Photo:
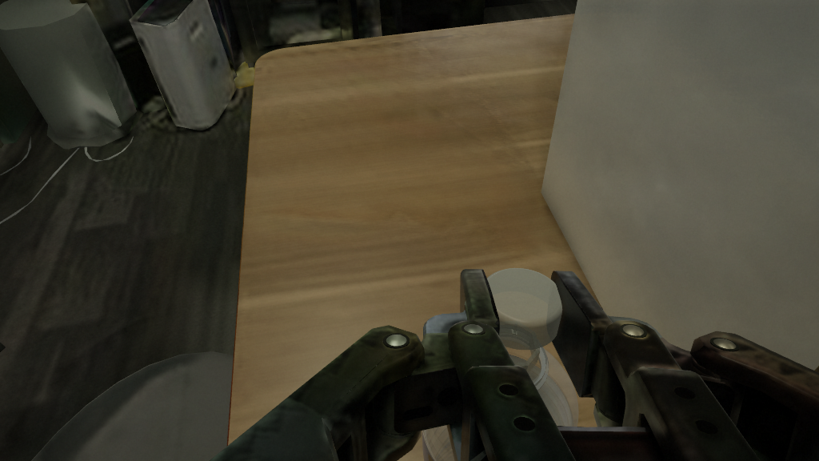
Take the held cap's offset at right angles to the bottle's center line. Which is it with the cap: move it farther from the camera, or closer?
Move it farther from the camera, 6.4 mm.
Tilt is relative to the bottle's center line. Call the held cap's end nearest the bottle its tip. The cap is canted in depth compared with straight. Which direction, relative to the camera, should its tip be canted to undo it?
Away from the camera
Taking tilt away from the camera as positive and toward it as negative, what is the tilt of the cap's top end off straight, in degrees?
+9°
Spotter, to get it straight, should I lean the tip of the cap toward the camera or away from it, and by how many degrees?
Away from the camera, 9°
